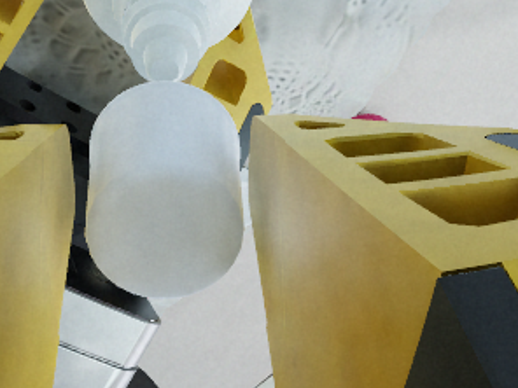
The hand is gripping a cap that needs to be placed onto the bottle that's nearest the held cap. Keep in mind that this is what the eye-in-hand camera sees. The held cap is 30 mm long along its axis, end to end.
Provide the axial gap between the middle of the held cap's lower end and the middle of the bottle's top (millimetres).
14.3 mm
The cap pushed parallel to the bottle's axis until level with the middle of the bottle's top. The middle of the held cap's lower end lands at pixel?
(164, 106)
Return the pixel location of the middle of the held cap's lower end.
(164, 150)
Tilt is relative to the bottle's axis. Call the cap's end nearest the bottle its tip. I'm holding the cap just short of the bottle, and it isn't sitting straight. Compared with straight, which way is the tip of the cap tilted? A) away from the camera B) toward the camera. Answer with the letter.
A
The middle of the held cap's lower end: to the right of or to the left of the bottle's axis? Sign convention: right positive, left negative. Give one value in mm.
0.0
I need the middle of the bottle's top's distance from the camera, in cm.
12.6 cm
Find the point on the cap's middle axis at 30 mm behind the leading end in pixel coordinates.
(164, 238)
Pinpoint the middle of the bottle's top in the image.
(164, 71)
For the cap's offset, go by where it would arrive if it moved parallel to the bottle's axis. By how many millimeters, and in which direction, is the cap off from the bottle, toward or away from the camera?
7.5 mm away from the camera
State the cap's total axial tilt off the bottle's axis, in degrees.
13°
